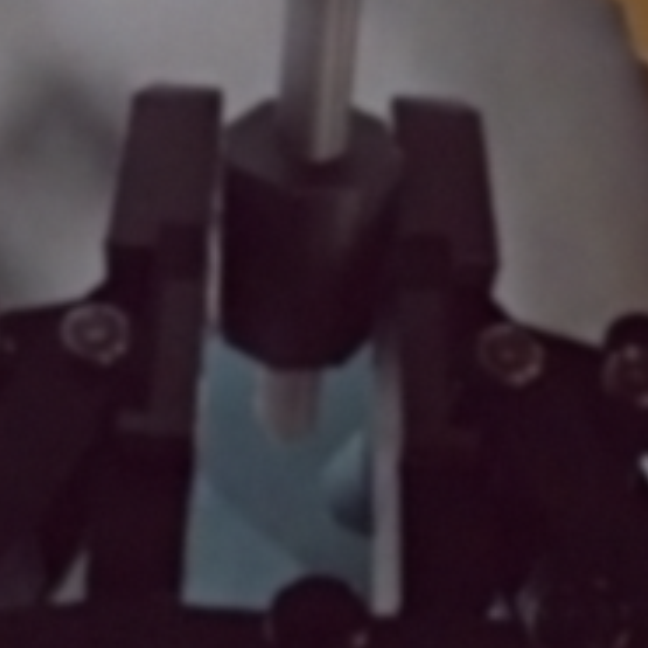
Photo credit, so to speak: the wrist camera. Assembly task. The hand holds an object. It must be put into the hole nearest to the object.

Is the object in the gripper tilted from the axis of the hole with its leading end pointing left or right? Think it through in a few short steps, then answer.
Leading end at (286, 432)
30 mm back along its center line: (307, 188)
If it were straight, that would be at (258, 185)
The difference has a component of 48.4 px right
At about 11.87 px/mm, that's 48.4 / 11.87 = 4.1 mm
Its tail end leans asin(4.1 / 30) = 8° that way, so its leading end points left
So: left
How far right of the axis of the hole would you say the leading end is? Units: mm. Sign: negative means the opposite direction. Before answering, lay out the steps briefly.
Leading end at (286, 432), hole at (411, 481)
Gap along the axis ≈ 10.4 mm
Pushed straight in, it lands at (293, 502)
Its miss has a component of 118.5 px left
Scale that way ≈ 9.85 px/mm
Offset = 118.5 / 9.85 = 12.0 mm
So: -12.0
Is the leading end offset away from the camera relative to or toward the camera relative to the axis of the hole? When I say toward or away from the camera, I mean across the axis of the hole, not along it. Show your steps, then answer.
Leading end at (286, 432), hole at (411, 481)
Gap along the axis ≈ 10.4 mm
Pushed straight in, it lands at (293, 502)
Its miss has a component of 11.9 px toward the camera
Scale that way ≈ 7.05 px/mm
Offset = 11.9 / 7.05 = 1.7 mm
So: toward
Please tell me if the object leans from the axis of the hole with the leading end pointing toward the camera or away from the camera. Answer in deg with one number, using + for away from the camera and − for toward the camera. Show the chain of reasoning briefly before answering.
If it were straight, the object would be seen about 45° from end-on
It's seen about 44° from end-on
Its tail end leans 45 - 44 = 1° toward the camera, so its leading end points away from the camera
So: +1
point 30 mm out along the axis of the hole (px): (403, 257)
